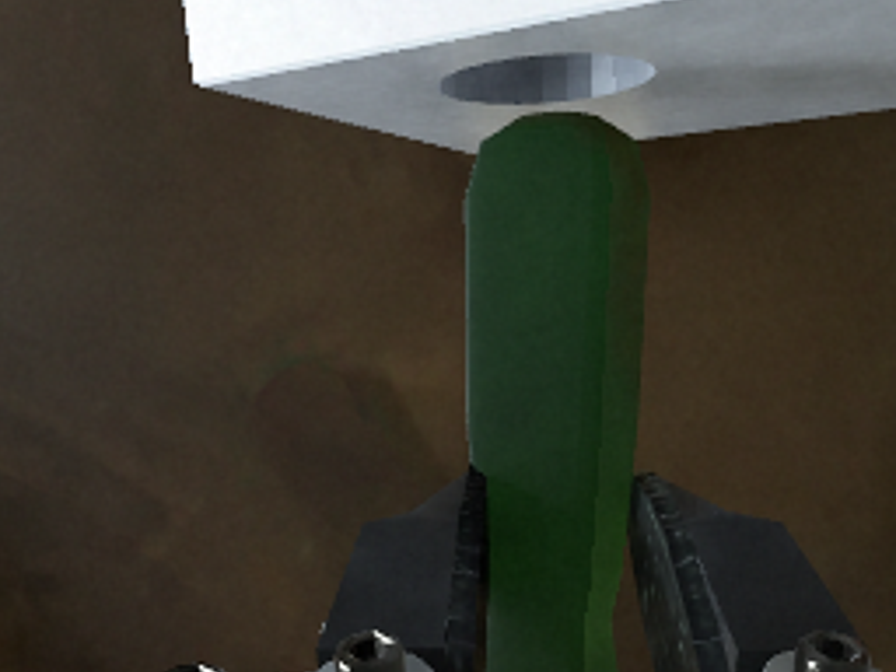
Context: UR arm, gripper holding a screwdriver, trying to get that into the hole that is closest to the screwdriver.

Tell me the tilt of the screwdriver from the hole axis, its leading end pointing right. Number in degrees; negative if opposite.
4.5

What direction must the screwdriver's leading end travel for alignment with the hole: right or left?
left

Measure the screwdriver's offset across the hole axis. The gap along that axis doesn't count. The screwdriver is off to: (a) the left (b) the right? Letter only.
b

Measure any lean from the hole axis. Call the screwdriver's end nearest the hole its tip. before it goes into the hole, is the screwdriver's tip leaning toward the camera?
no

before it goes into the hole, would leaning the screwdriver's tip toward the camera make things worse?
no
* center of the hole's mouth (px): (545, 82)
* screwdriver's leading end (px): (561, 121)
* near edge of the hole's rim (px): (543, 54)
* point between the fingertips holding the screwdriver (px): (556, 488)
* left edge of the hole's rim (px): (436, 90)
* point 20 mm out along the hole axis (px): (551, 241)
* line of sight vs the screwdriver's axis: 77.8 deg
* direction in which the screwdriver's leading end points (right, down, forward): [0.03, -0.98, -0.18]

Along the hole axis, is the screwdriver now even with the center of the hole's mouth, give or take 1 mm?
no
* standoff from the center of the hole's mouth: 5 mm
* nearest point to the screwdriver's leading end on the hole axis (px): (546, 121)
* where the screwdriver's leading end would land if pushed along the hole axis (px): (559, 81)
